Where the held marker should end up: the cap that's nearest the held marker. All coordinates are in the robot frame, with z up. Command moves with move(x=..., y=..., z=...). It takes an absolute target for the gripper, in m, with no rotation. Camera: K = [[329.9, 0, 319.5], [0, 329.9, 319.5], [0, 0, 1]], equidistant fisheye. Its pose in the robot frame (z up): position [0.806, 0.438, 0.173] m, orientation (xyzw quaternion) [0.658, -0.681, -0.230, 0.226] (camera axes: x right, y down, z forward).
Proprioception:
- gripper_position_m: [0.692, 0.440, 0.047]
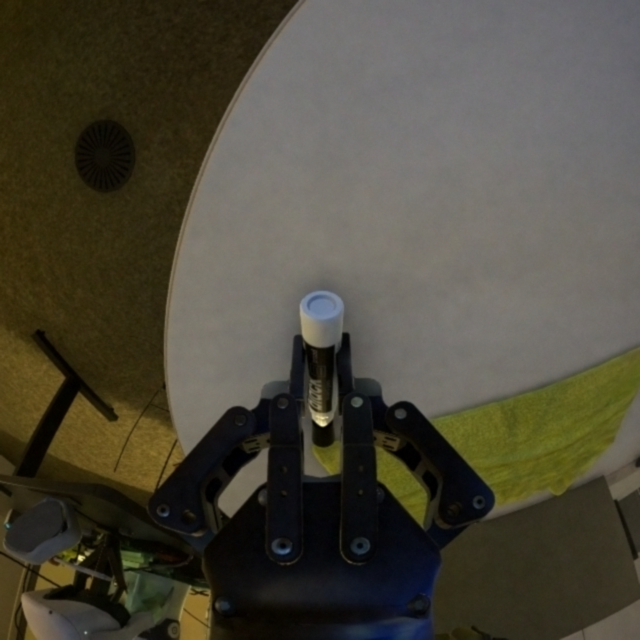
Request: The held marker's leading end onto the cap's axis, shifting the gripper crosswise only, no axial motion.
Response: move(x=0.692, y=0.440, z=0.043)

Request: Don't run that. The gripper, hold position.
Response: move(x=0.692, y=0.440, z=0.047)
